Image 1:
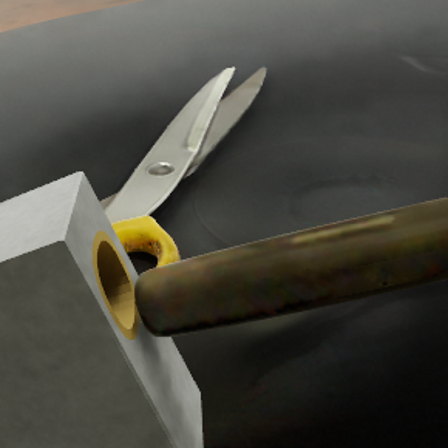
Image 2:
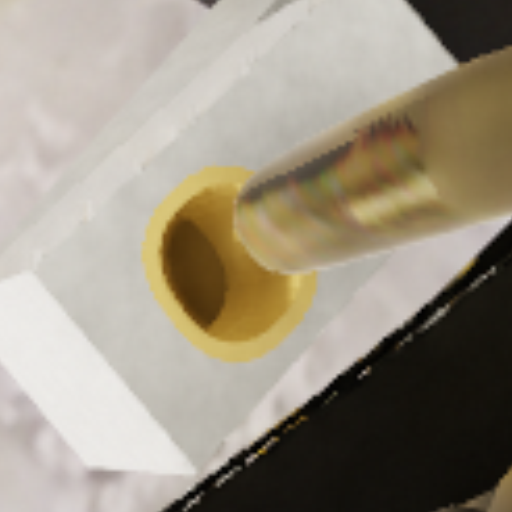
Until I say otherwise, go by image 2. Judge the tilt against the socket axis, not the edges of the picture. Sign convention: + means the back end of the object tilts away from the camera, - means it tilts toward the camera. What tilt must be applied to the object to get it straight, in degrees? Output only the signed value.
-4.2
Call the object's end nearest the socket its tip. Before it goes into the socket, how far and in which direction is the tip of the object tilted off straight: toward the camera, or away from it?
4.2° toward the camera
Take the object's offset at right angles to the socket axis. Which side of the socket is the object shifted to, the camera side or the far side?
The far side, 5.1 mm.
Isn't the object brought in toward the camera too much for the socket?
No
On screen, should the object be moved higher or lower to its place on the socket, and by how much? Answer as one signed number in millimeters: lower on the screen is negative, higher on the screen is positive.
-2.9 mm
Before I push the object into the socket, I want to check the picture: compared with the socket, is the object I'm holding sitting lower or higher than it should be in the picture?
higher
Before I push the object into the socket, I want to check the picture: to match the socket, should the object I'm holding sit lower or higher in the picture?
lower
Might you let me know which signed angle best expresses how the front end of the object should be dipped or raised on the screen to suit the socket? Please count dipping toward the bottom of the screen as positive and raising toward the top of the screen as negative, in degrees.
-1.6°
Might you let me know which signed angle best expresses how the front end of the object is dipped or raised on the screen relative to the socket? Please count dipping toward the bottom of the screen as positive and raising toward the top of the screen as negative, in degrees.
+1.6°
